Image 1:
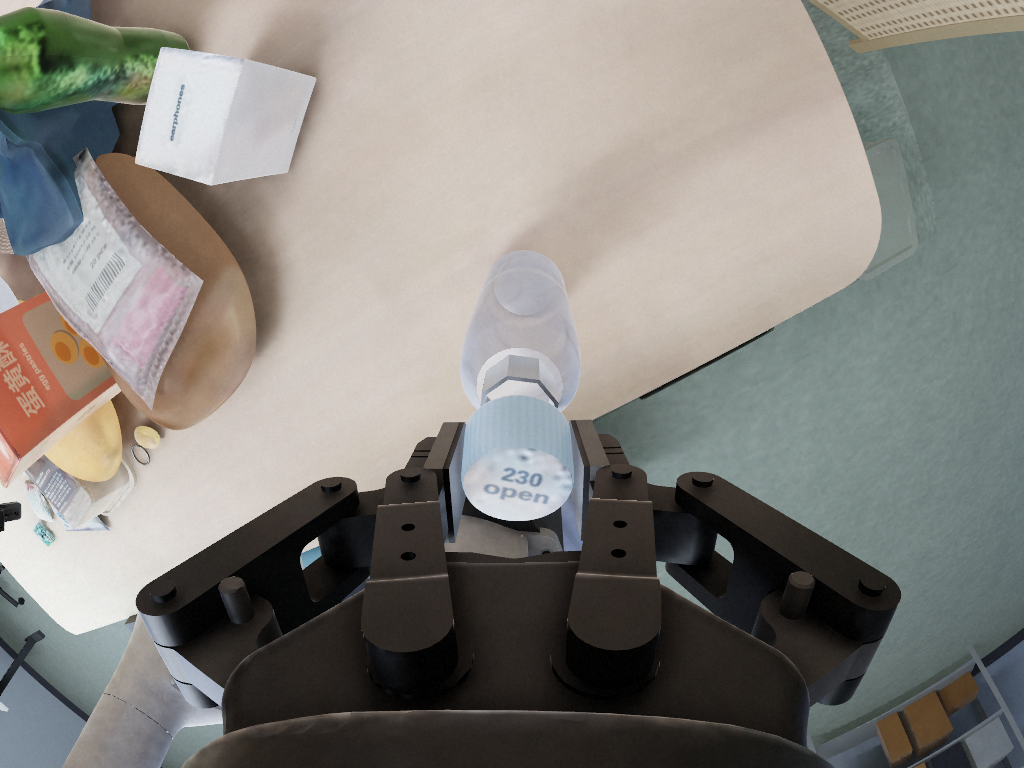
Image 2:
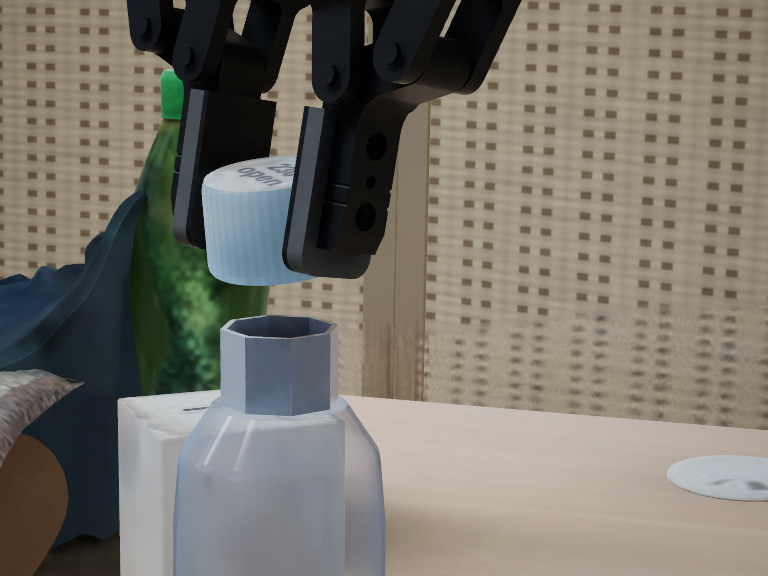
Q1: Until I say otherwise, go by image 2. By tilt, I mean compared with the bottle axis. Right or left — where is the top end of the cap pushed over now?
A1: It is pushed over to the left.

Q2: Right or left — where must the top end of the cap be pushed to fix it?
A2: It must be pushed to the right.

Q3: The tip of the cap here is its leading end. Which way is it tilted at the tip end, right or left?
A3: right

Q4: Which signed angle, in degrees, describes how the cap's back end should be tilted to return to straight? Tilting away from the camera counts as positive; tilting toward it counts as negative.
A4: +7°

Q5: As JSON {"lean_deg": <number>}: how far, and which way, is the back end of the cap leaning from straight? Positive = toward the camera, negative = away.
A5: {"lean_deg": 7}

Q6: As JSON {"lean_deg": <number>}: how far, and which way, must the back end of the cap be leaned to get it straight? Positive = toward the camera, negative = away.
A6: {"lean_deg": -7}
